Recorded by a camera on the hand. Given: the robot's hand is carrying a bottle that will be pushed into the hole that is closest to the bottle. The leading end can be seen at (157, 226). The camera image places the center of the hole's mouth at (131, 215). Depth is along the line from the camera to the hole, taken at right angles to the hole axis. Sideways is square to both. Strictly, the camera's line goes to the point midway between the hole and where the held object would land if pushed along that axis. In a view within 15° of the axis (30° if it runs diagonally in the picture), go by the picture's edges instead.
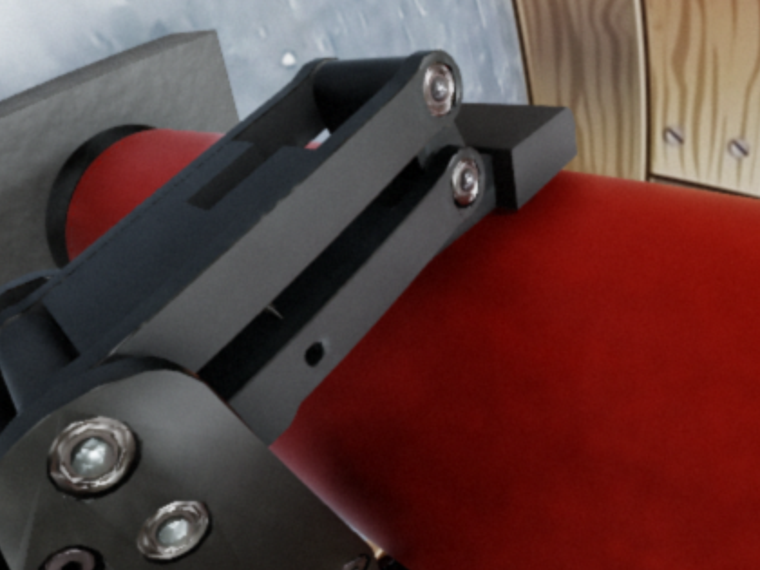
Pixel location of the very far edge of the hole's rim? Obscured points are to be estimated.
(196, 244)
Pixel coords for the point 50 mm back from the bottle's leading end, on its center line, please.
(235, 261)
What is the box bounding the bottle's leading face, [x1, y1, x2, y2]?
[64, 129, 238, 317]
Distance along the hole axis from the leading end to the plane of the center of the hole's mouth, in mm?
20.2 mm
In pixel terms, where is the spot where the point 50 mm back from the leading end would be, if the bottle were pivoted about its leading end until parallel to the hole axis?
(252, 268)
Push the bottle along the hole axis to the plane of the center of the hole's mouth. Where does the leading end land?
(129, 213)
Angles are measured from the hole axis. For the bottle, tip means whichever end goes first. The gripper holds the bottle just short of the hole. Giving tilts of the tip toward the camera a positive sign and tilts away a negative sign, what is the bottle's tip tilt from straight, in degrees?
-7°
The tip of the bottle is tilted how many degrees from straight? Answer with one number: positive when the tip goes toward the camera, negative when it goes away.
-7°
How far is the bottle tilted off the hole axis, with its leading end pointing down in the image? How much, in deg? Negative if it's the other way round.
0
